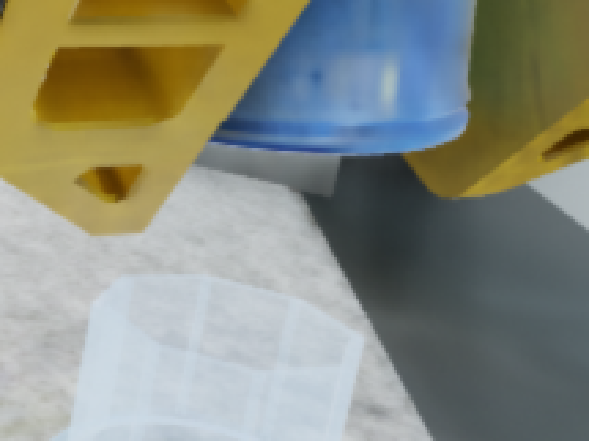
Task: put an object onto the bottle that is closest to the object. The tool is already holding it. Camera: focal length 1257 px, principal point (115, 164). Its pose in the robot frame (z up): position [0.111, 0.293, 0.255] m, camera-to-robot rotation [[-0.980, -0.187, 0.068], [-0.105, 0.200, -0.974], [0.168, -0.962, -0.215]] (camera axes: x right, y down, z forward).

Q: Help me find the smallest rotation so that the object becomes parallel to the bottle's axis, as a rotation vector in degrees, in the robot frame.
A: [3, -7, 0]
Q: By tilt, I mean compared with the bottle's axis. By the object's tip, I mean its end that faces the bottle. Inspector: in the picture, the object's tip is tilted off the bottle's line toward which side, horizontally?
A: Right
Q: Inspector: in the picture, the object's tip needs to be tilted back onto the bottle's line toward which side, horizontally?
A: Left
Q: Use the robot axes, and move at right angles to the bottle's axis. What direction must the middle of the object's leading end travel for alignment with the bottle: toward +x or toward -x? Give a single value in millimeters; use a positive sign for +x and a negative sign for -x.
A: +0.8
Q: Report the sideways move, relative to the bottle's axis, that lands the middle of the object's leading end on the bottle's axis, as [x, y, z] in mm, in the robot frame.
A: [0.8, -1.7, 0.0]
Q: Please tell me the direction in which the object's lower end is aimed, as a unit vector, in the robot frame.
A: [-0.12, -0.05, -0.99]
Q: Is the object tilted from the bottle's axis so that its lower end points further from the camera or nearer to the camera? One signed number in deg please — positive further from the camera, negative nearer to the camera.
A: +3
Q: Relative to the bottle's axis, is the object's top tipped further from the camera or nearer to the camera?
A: nearer
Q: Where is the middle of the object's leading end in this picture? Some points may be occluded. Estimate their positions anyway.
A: (282, 112)
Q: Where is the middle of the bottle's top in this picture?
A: (231, 320)
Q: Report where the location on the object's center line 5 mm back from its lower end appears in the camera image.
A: (287, 58)
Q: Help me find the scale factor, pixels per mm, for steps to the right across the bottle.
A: 10.6
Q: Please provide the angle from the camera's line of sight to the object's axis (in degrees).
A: 78
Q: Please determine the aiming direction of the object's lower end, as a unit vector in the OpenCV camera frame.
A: [-0.05, 0.97, 0.25]
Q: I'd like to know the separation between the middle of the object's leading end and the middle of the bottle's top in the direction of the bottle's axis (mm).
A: 20.8
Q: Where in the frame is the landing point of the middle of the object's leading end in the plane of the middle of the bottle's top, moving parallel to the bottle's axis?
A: (239, 327)
